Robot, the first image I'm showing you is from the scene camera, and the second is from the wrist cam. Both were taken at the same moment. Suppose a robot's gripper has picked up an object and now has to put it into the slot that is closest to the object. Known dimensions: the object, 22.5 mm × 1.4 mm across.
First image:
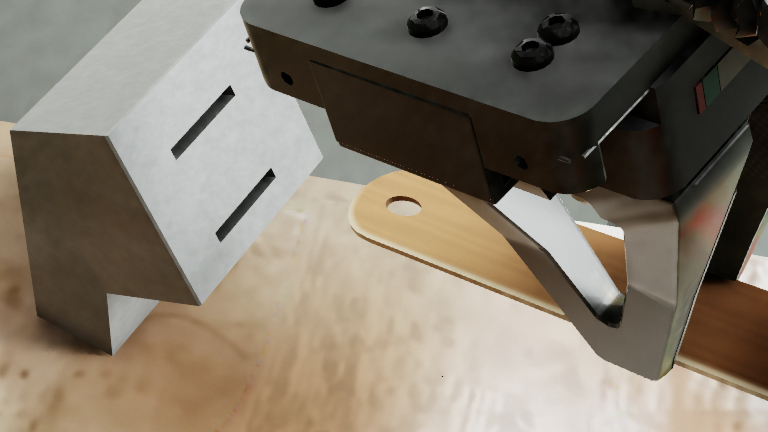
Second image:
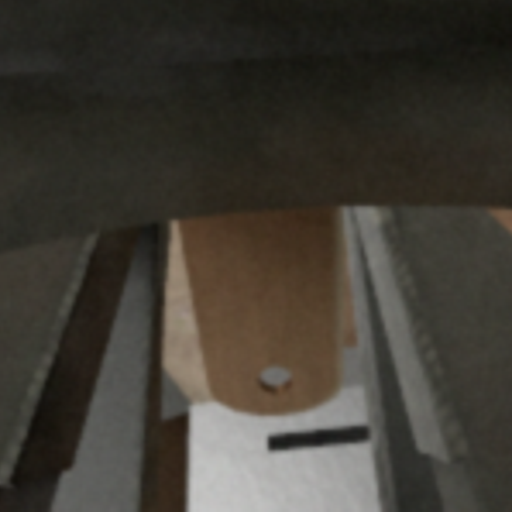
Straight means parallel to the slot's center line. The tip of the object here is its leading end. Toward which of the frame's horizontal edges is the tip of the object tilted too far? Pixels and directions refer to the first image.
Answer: Toward the top edge
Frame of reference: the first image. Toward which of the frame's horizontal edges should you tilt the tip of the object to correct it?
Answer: Toward the bottom edge
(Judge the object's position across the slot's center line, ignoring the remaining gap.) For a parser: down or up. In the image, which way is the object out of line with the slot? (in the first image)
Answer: up
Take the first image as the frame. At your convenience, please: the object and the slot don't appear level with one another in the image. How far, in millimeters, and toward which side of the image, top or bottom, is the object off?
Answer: Toward the top, 5.0 mm
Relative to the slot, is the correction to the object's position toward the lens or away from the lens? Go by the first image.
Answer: Away from the lens
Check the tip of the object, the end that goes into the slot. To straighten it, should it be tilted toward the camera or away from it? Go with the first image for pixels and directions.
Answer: Toward the camera
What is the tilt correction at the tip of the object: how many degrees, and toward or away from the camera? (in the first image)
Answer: 3° toward the camera
